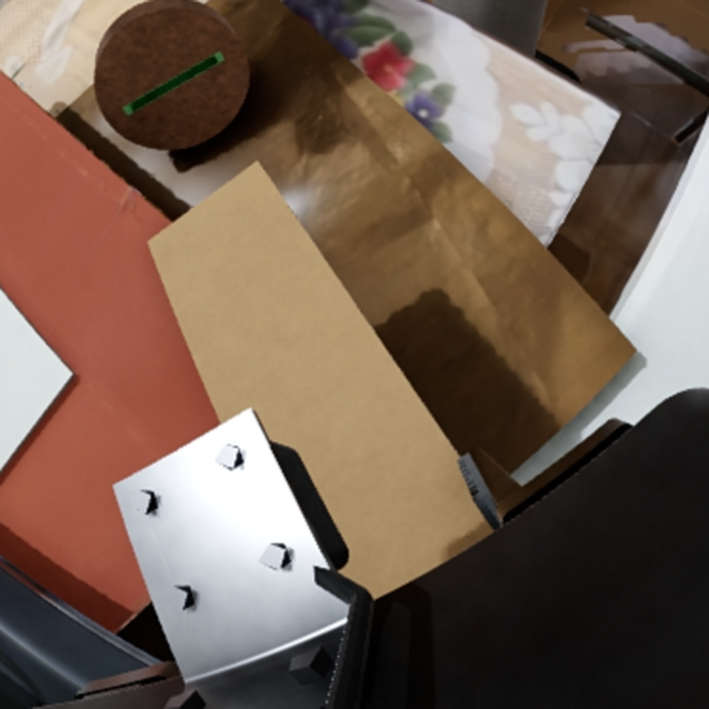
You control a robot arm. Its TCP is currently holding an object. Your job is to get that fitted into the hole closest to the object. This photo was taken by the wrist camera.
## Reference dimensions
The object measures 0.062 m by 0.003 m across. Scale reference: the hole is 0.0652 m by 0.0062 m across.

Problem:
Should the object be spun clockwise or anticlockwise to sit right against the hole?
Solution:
clockwise
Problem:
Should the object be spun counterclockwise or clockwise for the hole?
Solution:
Clockwise
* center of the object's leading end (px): (202, 203)
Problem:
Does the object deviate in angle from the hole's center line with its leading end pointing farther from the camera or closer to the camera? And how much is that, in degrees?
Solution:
closer, 5 degrees
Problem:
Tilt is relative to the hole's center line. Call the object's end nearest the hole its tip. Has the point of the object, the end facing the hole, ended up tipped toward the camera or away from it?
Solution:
Toward the camera
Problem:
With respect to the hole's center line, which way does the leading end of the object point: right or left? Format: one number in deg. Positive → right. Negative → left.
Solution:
-8
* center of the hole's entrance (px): (172, 83)
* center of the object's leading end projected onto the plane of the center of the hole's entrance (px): (169, 76)
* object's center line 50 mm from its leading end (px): (245, 285)
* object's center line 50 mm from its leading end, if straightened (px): (225, 283)
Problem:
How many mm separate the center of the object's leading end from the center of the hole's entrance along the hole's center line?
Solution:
Unclear at this size: about 102 to 140 mm. A closer look would help.
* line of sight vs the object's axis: 45 degrees
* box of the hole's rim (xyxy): [128, 55, 218, 111]
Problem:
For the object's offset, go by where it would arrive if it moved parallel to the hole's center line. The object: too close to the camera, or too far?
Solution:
Too close
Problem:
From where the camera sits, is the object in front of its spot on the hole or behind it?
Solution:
in front
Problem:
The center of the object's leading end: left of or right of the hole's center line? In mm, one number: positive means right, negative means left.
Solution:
-0.9
